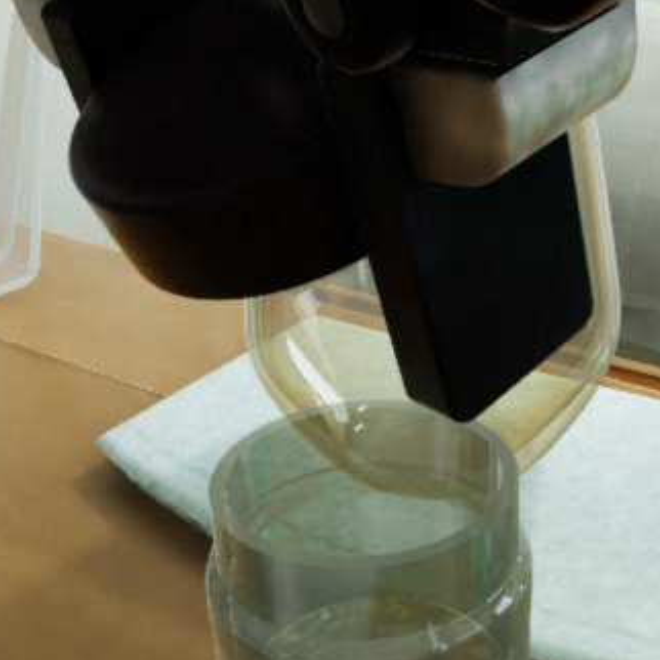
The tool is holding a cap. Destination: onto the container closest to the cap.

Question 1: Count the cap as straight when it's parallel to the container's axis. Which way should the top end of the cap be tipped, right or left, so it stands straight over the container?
It should be tipped right.
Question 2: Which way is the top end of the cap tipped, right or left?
It's tipped left.
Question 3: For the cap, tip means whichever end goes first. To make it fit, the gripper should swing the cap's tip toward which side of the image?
Left
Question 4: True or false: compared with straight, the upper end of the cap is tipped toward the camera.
True
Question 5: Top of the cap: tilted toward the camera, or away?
Toward
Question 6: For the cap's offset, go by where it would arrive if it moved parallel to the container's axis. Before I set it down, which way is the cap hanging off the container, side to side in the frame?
Left
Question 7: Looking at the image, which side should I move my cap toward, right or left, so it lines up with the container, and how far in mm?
Right, 3.8 mm
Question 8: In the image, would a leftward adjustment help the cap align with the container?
No
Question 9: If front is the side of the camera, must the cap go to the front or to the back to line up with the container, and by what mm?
To the back, 3.1 mm.
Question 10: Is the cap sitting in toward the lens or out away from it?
in
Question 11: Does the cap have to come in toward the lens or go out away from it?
out
